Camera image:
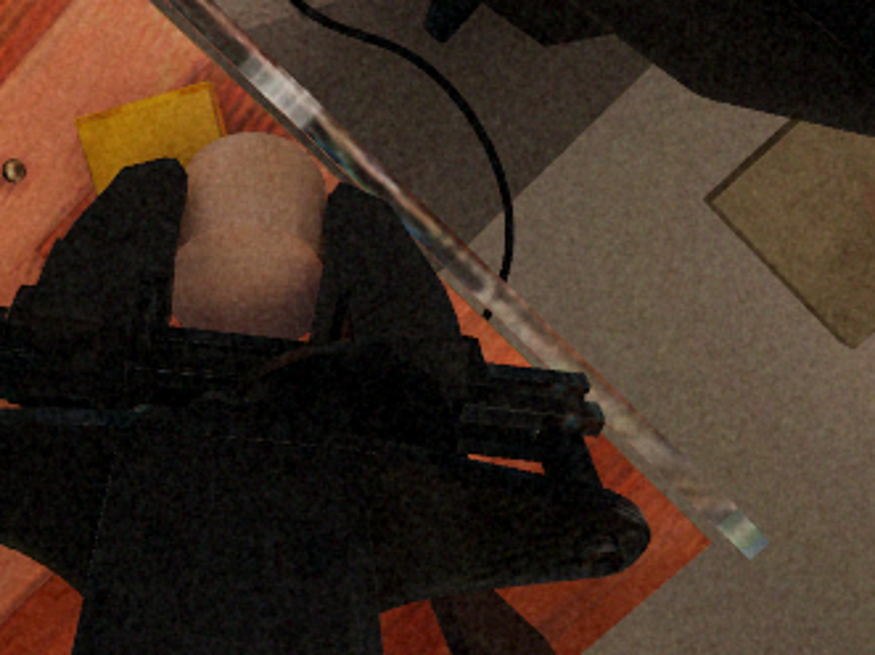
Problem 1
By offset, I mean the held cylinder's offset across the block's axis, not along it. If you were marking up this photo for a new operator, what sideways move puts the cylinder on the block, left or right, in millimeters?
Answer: Left, 19 mm
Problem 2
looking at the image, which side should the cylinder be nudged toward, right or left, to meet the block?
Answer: left
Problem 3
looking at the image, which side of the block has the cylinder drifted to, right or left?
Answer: right
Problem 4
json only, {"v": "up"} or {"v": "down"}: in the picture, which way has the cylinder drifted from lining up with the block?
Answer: {"v": "down"}
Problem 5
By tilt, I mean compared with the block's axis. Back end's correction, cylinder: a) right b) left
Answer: a
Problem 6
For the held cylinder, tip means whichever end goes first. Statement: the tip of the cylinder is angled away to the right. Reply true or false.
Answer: true
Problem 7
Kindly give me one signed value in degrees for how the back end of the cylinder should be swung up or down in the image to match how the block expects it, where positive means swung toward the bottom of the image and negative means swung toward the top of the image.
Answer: -26°
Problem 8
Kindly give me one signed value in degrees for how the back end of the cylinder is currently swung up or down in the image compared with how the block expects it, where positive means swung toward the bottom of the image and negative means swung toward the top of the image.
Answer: +26°
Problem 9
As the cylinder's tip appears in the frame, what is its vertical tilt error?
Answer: Tip tilted up
